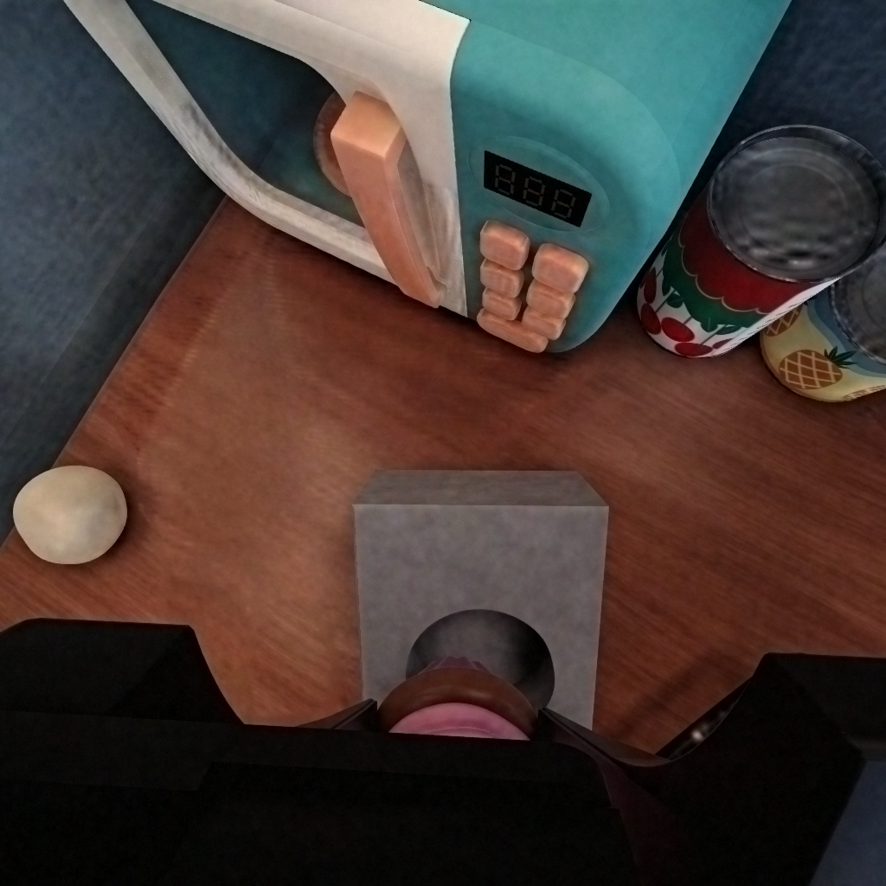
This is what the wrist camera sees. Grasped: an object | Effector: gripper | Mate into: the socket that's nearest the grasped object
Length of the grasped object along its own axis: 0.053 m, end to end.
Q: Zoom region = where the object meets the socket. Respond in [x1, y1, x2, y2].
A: [260, 460, 640, 840]
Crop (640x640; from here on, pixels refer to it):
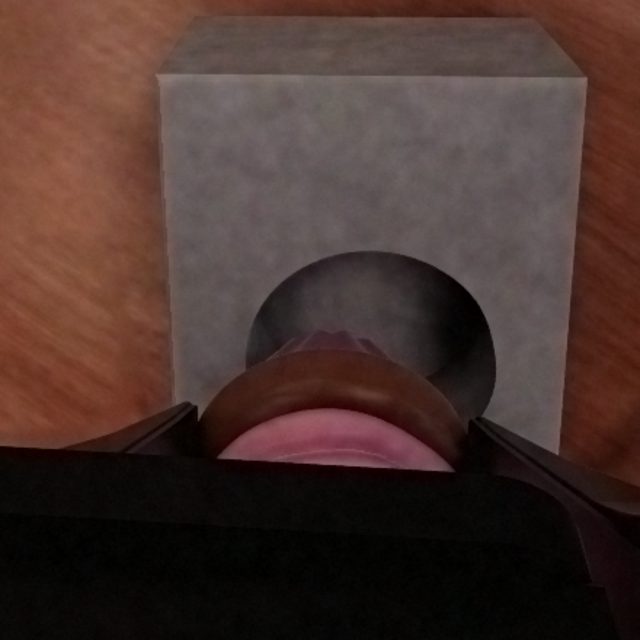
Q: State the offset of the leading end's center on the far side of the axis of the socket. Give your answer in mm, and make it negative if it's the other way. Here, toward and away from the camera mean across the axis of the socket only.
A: -0.3
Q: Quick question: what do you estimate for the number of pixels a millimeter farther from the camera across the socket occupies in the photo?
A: 4.0
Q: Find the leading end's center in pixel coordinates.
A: (331, 382)
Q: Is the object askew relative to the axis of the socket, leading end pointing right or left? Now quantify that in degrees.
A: 1° left
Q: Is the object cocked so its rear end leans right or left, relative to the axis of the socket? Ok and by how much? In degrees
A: 1° right
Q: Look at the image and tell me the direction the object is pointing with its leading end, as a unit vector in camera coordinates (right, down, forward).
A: [0.03, -0.23, 0.97]
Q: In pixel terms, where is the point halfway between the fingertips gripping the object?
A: (329, 430)
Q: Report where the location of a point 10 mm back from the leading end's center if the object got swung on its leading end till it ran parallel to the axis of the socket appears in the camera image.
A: (330, 421)
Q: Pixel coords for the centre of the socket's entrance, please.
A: (370, 364)
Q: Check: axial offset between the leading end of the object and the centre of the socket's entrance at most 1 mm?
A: no
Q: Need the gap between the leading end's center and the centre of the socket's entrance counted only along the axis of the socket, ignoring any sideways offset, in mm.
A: 5.8
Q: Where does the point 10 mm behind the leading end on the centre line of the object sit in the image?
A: (331, 421)
